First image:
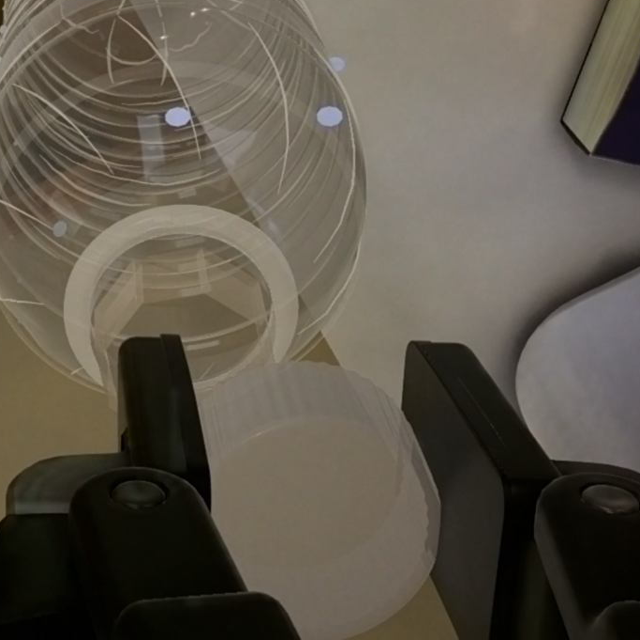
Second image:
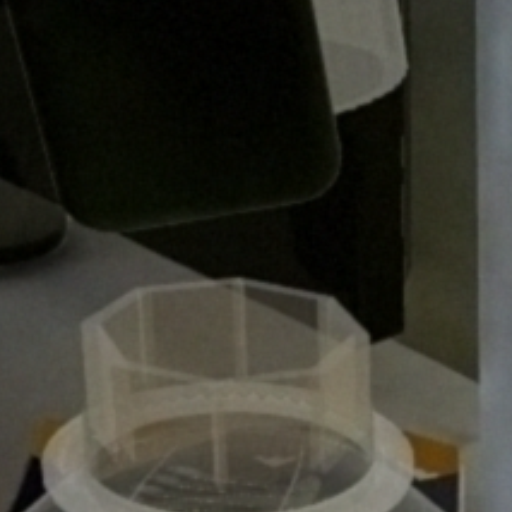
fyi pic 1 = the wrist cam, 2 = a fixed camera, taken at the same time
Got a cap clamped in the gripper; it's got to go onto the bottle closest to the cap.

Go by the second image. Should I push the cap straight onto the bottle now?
Not yet. Swing the cap's rear end 8° right, pivoting on its leading end. Shift the cap 1.8 mm left and 11.9 mm to the near side. Then guide it straight on.
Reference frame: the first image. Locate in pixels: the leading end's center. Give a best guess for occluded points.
[293, 473]
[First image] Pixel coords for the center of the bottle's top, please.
[185, 363]
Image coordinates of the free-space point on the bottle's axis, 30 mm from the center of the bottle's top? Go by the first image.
[201, 513]
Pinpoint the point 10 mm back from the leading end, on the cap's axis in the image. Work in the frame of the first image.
[307, 518]
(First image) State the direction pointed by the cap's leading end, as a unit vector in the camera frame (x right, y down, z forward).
[0.00, -0.31, 0.95]
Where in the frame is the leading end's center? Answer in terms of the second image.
[238, 78]
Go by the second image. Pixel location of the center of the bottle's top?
[227, 329]
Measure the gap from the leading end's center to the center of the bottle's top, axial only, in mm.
18.9 mm
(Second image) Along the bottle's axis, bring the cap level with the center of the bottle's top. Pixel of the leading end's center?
[246, 278]
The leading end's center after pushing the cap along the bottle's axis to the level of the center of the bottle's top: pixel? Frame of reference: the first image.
[275, 383]
